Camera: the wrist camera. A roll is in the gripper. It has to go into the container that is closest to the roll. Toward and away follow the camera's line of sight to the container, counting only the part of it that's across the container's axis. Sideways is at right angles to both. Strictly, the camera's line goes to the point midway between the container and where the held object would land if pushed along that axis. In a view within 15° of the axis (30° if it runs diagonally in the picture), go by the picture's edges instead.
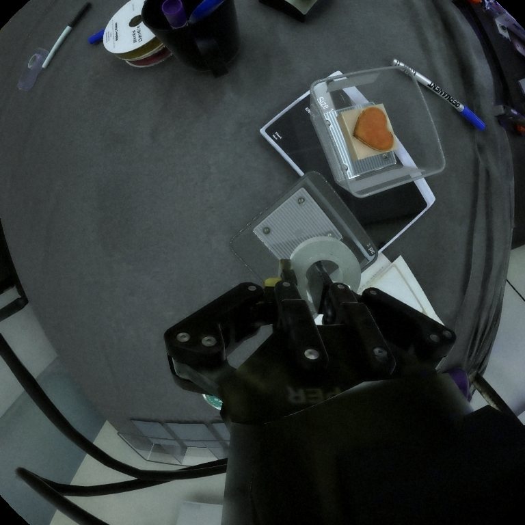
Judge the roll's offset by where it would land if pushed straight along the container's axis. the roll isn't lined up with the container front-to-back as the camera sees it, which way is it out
back, away from the camera
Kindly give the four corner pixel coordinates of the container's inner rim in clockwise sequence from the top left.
(227, 244), (314, 169), (379, 256), (298, 319)
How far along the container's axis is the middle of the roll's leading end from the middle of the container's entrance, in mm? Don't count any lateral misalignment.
Unclear from this far: probably 9 to 30 mm. A closer look would settle it.
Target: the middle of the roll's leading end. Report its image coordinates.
(322, 270)
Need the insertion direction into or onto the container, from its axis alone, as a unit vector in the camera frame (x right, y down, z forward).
[0.05, -0.31, 0.95]
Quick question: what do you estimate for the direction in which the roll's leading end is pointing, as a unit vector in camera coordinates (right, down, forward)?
[0.15, -0.27, 0.95]
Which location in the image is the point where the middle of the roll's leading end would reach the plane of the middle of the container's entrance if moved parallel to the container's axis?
(317, 261)
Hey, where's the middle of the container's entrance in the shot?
(307, 250)
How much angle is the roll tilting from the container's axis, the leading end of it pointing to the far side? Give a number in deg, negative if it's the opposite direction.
+5
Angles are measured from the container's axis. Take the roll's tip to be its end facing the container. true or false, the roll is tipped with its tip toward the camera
false
